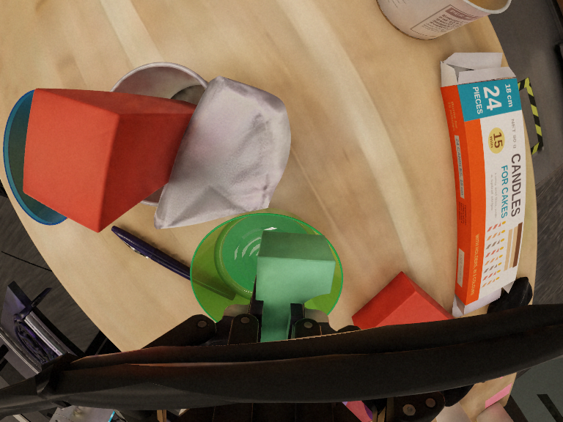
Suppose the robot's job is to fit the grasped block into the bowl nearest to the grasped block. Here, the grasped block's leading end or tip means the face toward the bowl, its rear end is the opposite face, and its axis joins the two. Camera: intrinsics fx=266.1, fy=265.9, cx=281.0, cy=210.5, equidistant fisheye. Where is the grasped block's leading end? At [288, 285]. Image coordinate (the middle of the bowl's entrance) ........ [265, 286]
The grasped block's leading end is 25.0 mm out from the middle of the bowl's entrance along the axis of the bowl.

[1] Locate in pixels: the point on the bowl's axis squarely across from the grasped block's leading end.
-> [264, 307]

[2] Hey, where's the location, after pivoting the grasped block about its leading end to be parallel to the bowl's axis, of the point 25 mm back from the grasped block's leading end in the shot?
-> [289, 310]

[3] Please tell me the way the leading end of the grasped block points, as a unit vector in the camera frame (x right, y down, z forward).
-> [0.00, -0.27, 0.96]

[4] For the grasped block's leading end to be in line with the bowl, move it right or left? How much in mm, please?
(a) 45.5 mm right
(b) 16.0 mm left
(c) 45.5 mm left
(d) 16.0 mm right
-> b

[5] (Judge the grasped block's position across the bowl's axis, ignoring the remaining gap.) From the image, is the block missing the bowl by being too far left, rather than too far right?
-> No

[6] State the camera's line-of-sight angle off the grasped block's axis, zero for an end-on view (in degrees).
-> 32°

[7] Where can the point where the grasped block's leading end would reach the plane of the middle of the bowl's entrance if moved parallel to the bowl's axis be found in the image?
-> [287, 266]

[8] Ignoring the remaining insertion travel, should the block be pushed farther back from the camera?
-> Yes.

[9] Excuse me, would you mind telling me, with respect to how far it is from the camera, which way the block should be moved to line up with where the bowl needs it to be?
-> Farther from the camera

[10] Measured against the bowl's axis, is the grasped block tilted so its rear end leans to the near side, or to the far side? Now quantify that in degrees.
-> near side, 4°

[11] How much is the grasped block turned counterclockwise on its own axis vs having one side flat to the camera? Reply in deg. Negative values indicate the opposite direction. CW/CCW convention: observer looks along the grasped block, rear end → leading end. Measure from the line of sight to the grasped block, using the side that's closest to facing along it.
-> -7

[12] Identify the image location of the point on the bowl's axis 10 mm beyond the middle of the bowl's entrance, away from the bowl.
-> [265, 294]

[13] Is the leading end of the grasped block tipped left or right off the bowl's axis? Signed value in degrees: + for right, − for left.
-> +1

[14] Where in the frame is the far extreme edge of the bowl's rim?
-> [266, 338]
